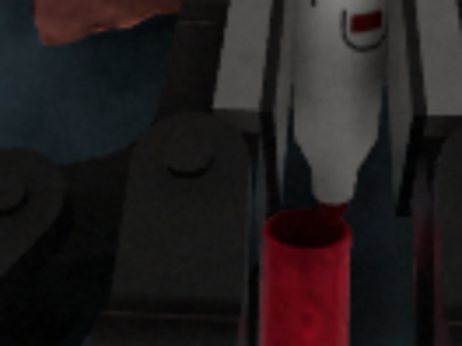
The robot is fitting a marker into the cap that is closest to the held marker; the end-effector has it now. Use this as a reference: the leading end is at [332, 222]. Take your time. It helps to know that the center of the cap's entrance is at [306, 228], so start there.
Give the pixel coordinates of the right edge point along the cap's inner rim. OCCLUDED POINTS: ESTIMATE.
[345, 230]

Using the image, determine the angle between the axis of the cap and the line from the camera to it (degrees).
61 deg

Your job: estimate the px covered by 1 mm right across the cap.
6.0

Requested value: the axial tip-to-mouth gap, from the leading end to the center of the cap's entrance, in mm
3 mm

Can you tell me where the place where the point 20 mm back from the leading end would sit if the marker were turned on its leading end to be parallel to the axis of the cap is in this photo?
[337, 110]

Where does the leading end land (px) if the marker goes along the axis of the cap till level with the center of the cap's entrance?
[331, 238]

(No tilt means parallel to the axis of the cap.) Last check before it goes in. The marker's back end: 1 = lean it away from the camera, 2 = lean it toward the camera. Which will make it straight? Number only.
1

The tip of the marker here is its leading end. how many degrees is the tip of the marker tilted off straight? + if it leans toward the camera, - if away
-7°

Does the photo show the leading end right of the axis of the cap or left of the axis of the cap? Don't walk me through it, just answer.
right

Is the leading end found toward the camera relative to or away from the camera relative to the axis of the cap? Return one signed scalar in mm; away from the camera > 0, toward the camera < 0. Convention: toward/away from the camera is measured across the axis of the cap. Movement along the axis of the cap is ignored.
-3

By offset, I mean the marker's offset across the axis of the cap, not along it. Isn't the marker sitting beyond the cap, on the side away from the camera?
No
